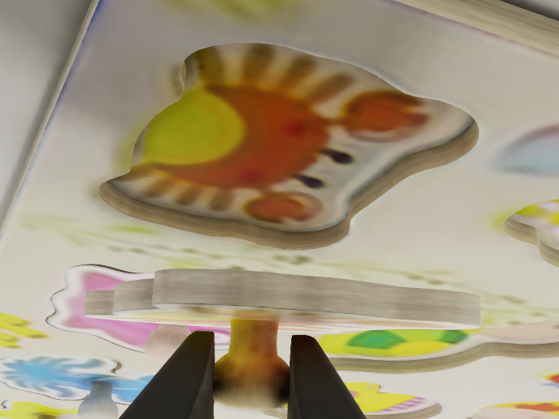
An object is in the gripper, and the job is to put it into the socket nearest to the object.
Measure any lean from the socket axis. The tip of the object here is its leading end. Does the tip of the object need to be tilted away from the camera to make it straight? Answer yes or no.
yes
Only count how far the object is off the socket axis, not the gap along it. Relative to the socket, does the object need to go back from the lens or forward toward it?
Forward toward the lens, 1.8 mm.
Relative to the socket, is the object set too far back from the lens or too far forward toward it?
Too far back from the lens, 1.8 mm.
